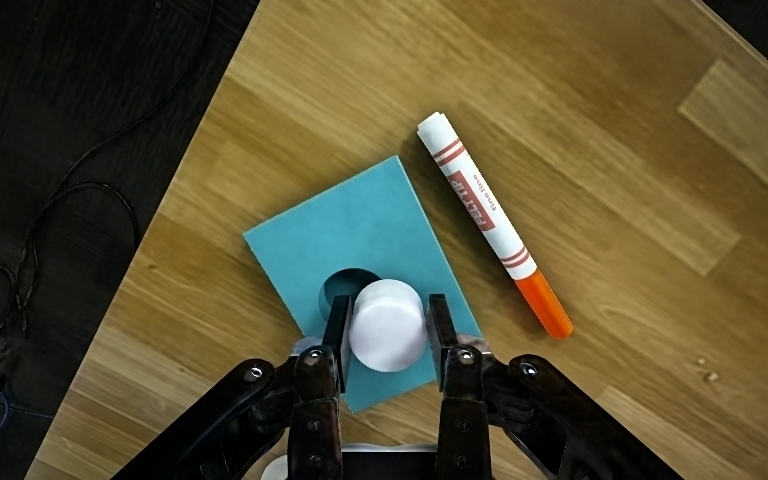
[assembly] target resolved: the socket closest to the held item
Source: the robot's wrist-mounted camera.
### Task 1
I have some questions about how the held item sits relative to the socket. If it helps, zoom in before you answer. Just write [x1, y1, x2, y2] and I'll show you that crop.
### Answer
[310, 210, 540, 440]
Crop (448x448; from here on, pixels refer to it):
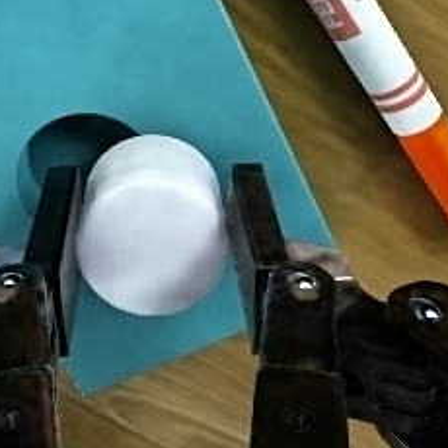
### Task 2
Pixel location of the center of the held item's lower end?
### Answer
x=152, y=197
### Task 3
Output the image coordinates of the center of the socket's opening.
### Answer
x=87, y=180
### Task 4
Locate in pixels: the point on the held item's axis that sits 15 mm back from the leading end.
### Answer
x=152, y=227
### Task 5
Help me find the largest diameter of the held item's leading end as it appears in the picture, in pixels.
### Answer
135
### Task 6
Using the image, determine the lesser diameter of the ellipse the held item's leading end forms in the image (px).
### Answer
122
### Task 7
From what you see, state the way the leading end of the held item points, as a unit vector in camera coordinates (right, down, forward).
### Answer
[0.02, -0.25, 0.97]
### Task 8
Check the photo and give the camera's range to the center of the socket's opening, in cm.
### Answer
17.0 cm
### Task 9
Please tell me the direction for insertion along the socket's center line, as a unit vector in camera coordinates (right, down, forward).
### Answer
[0.01, -0.26, 0.97]
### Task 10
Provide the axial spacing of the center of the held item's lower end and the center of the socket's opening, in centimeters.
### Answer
0.1
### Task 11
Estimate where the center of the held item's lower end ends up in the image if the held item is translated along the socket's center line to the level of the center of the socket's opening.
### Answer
x=152, y=195
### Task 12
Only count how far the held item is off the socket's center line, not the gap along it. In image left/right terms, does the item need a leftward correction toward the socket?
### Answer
Yes
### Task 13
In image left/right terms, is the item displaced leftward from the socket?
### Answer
No
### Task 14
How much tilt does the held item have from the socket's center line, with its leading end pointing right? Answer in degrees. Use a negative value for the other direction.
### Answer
0
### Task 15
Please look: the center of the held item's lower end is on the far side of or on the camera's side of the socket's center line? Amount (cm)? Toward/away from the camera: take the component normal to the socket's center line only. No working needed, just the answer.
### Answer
0.2 cm to the far side
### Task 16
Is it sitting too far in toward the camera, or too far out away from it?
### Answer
Too far out away from it
